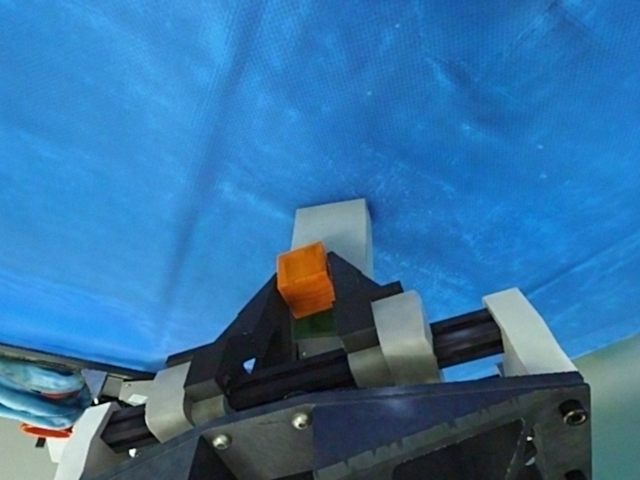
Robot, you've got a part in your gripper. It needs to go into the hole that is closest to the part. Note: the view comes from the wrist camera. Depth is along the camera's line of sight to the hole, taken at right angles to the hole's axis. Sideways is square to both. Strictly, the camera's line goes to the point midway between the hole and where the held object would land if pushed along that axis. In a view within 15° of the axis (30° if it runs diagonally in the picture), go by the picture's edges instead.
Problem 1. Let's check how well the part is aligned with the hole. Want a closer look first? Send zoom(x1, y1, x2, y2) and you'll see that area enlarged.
zoom(270, 250, 390, 370)
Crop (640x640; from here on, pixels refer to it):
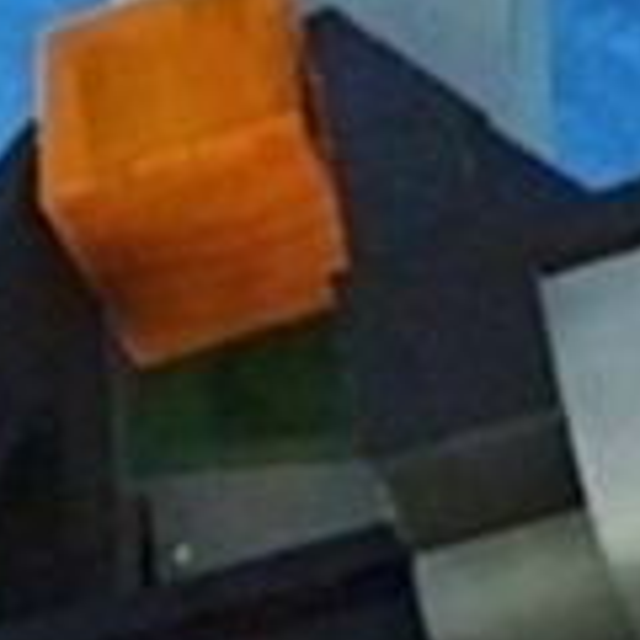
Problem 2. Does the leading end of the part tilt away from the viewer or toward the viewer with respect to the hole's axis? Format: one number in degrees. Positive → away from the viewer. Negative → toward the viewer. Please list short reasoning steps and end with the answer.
If it were straight, the part would be seen about 36° from end-on
It's seen about 47° from end-on
Its rear end leans 47 - 36 = 11° away from the viewer, so its leading end points toward the viewer
So: -11
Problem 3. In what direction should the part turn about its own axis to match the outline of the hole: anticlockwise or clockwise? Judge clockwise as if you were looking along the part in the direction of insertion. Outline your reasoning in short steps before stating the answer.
Across its leading end, its midline runs from (134, 277) to (368, 201)
Matched to the hole, that would run from (135, 257) to (369, 221)
So it's rolled about 12° anticlockwise
So: Clockwise
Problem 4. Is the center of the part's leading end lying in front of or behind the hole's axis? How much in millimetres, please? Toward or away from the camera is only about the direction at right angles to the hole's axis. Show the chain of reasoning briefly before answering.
Leading end at (250, 239), hole at (290, 317)
Gap along the axis ≈ 4.3 mm
Pushed straight in, it lands at (262, 262)
Its miss has a component of 62.7 px away from the viewer
Scale that way ≈ 8.18 px/mm
Offset = 62.7 / 8.18 = 7.7 mm
So: 7.7 mm behind
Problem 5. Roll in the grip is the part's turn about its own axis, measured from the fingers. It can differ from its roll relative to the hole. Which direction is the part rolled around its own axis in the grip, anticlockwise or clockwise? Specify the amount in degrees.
1° anticlockwise
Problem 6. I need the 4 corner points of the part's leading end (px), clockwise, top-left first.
(129, 192), (352, 119), (386, 293), (139, 371)
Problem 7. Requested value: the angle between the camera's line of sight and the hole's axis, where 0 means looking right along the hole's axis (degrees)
34
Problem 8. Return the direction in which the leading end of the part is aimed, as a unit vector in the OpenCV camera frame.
[0.33, 0.74, 0.59]
